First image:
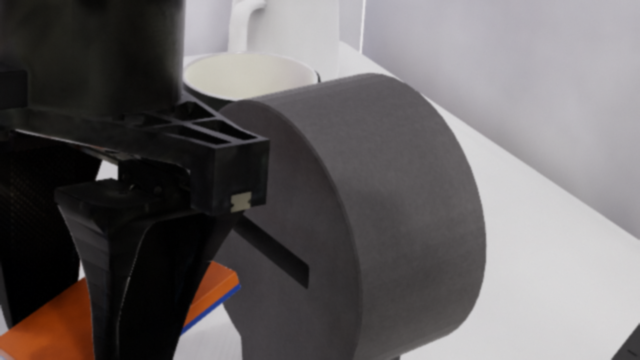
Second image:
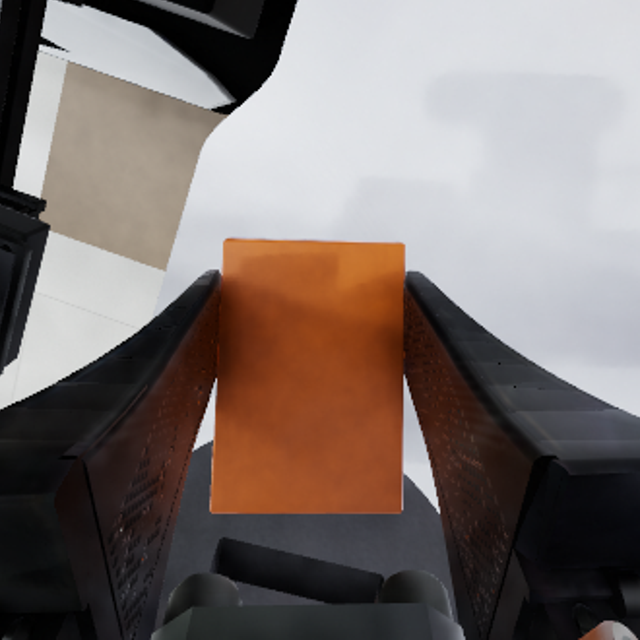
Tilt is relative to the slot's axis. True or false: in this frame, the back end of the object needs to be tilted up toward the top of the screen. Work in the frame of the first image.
True

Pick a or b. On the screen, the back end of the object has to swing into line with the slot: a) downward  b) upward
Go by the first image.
b

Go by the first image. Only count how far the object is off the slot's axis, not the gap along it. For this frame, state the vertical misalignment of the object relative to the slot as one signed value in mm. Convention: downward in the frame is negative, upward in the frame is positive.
+4.4 mm

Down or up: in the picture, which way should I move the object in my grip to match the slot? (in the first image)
down

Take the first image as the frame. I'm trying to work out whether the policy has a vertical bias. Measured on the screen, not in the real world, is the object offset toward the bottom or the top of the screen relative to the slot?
Top

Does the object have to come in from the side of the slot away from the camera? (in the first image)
No

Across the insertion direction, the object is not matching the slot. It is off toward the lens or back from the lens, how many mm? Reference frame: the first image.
Toward the lens, 6.2 mm.

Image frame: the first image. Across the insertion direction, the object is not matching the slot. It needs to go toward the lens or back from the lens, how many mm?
Back from the lens, 6.2 mm.

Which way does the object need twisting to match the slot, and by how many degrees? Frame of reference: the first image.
Clockwise, 5°

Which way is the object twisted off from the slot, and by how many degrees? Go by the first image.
Counterclockwise, 5°
